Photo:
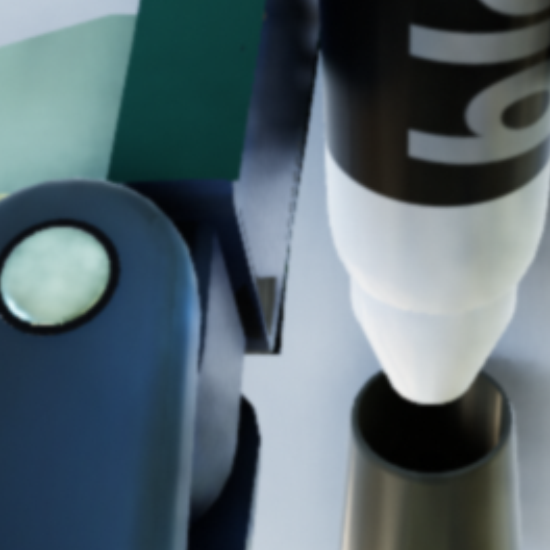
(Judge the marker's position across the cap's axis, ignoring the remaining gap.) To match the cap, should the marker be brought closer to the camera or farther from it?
Farther
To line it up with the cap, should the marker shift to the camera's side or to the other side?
the other side
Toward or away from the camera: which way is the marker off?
Toward the camera
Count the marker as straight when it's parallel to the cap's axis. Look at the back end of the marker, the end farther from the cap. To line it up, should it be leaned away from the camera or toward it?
Away
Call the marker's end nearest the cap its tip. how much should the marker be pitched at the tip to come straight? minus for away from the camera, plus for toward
+3°
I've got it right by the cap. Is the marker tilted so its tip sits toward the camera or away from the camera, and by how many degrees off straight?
Tip away from the camera, 3°
